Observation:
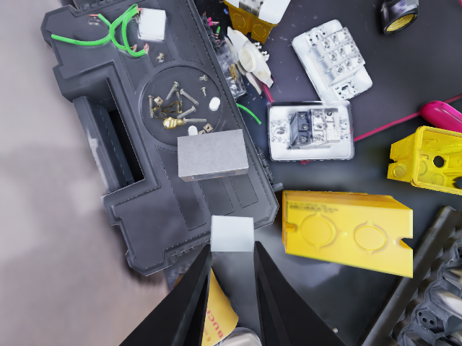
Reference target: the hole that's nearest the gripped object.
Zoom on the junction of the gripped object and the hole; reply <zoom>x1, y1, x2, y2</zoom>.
<zoom>170, 140, 290, 260</zoom>
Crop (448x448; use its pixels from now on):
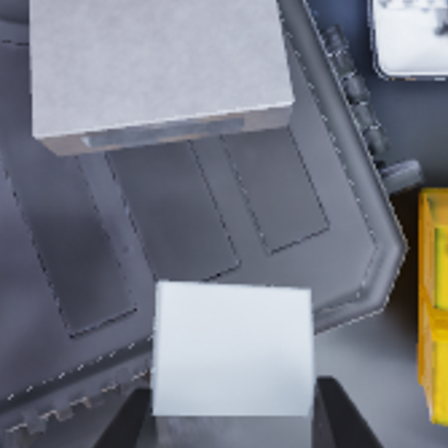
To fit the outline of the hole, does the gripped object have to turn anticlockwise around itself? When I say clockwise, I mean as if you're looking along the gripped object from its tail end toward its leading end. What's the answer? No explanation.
Yes
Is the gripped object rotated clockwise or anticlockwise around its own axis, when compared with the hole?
Clockwise
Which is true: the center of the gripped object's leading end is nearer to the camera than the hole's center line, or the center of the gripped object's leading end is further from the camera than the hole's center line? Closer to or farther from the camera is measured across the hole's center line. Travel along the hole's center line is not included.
Nearer
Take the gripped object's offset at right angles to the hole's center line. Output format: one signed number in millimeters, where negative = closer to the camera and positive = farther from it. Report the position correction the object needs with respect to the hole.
2.7
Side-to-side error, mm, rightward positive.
9.7 mm
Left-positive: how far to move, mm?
9.7 mm
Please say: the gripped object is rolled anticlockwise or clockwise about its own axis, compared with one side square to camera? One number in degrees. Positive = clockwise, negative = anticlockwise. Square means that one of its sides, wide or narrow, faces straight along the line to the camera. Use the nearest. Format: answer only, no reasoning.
15
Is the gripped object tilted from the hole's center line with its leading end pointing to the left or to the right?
Right
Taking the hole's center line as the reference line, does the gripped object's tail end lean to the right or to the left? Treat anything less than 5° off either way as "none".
Left
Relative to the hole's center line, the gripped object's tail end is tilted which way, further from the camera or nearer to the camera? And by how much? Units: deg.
9° nearer
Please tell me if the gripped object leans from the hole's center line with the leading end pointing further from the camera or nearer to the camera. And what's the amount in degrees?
9° further
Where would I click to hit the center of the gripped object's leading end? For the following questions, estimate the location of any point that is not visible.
(235, 286)
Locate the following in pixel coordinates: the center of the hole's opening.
(165, 132)
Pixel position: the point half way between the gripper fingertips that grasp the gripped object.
(234, 409)
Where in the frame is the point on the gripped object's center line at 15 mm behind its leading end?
(235, 379)
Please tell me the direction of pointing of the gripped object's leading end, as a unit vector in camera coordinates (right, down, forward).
[0.01, -0.90, 0.44]
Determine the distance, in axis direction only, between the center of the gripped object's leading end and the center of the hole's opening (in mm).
30.7
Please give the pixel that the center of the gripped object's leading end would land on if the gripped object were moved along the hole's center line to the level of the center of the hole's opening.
(214, 122)
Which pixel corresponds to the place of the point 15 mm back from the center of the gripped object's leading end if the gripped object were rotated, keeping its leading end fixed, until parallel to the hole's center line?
(247, 377)
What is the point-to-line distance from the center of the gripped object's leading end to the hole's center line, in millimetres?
10.1
